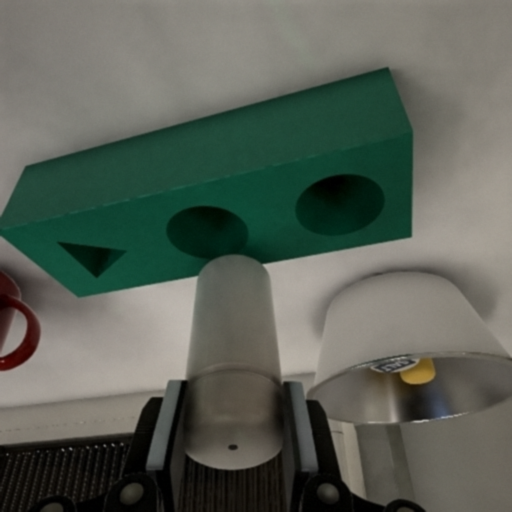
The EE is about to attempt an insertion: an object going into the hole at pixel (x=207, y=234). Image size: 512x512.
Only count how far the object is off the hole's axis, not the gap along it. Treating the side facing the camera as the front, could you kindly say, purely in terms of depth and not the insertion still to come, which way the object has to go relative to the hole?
Toward the front
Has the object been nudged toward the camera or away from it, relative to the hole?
Away from it
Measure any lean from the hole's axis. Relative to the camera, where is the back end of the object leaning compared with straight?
Toward the camera
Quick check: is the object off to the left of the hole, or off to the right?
It's off to the right.
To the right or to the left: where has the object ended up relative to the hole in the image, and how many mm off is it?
To the right, 14 mm
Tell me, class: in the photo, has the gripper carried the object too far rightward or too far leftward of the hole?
It has carried it too far rightward.
